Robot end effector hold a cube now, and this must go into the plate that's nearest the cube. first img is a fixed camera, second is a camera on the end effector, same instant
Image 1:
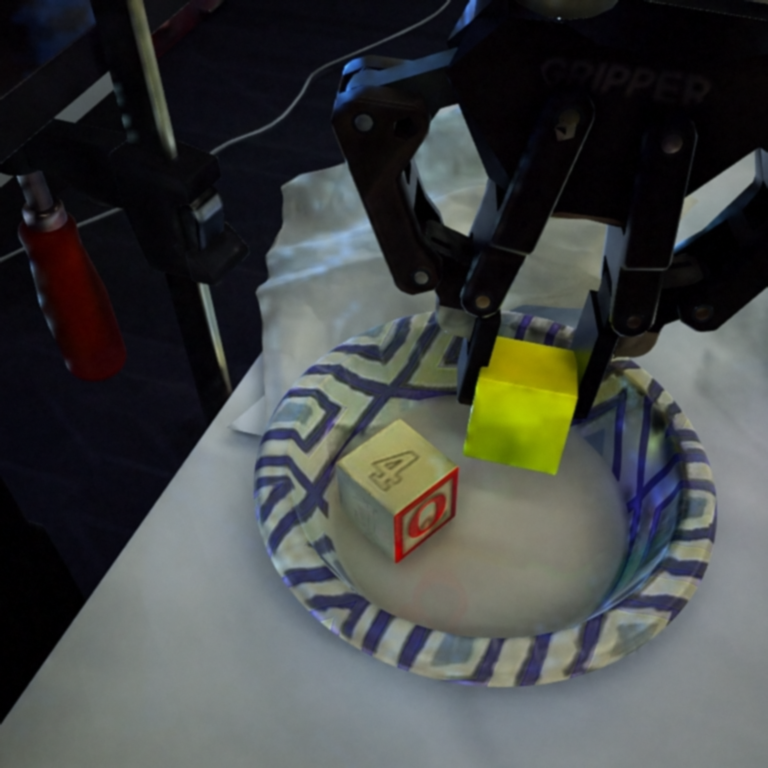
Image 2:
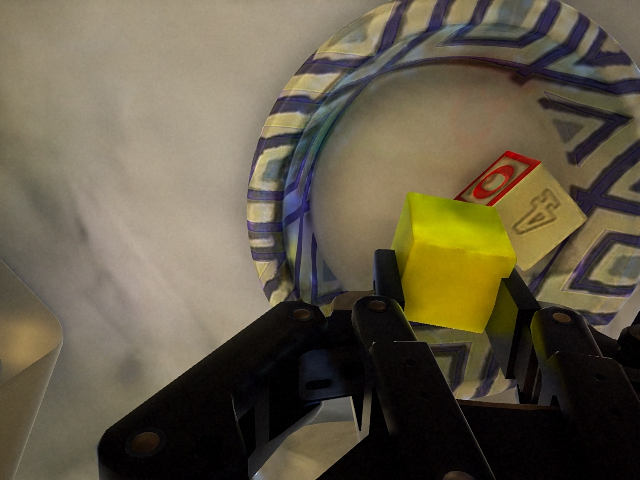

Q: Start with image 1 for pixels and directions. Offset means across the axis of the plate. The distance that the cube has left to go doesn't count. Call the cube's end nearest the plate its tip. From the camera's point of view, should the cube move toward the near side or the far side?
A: Toward the near side.

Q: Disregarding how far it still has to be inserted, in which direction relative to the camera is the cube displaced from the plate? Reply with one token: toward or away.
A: away

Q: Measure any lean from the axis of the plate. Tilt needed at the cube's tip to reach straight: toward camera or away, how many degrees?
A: Away, 17°

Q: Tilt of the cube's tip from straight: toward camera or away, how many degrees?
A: Toward, 17°

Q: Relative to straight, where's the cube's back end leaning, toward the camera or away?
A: It's leaning away from the camera.

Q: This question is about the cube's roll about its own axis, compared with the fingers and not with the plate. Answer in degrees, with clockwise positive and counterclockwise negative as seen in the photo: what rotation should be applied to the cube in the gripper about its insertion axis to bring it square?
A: -9°

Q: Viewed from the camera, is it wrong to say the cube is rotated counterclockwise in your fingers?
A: Yes

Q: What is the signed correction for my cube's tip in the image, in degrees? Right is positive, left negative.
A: 5°

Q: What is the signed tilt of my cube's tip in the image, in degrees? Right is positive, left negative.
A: -5°

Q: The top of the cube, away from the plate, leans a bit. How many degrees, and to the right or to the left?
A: 5° to the right

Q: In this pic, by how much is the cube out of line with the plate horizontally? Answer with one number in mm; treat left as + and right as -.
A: -9 mm
